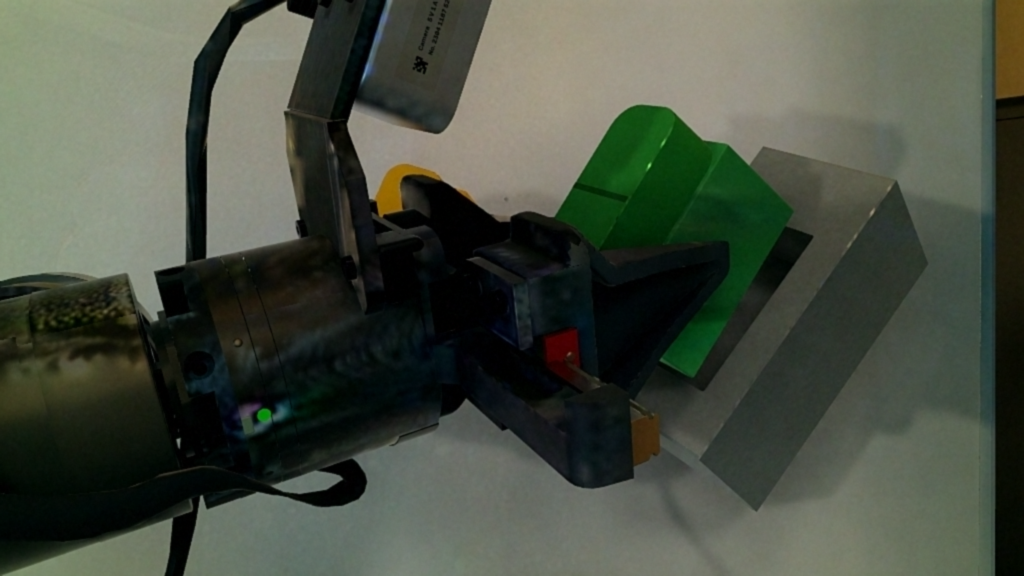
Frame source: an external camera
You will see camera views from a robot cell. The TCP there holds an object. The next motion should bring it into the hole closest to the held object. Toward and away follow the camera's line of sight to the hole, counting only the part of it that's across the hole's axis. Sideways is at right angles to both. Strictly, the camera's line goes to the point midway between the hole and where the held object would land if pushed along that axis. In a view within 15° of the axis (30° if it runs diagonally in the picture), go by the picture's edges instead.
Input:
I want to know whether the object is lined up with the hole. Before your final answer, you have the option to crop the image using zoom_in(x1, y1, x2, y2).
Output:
zoom_in(420, 80, 840, 500)
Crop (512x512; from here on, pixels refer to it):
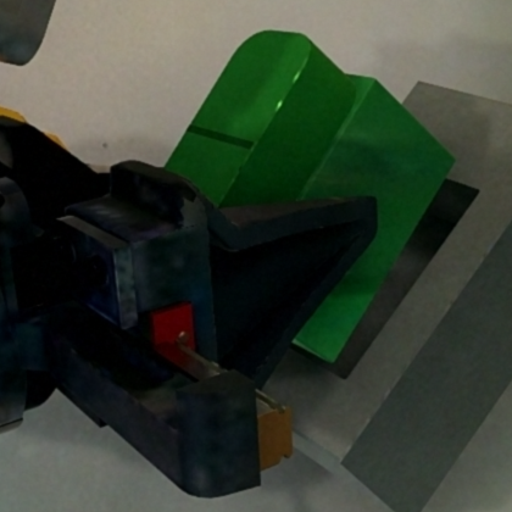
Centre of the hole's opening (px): (367, 262)
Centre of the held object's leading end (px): (354, 245)
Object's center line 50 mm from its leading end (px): (237, 151)
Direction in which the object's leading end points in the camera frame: [0.71, 0.45, 0.54]
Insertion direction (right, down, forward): [0.56, 0.50, 0.66]
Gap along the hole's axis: 8.9 mm
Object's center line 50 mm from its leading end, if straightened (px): (272, 138)
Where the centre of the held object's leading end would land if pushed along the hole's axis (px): (366, 262)
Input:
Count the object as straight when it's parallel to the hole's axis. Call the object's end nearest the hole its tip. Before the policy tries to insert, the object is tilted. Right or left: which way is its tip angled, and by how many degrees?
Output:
Right, 10 degrees
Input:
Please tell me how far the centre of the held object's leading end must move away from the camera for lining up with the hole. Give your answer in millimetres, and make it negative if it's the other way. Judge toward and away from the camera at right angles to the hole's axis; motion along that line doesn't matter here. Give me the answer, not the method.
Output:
-0.3
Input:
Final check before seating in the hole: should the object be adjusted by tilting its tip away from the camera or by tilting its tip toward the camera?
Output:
It should be adjusted by tilting its tip 6° away from the camera.
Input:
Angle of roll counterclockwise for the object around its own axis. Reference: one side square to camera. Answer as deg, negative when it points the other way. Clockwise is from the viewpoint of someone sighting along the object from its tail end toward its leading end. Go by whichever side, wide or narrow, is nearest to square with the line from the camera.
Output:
13
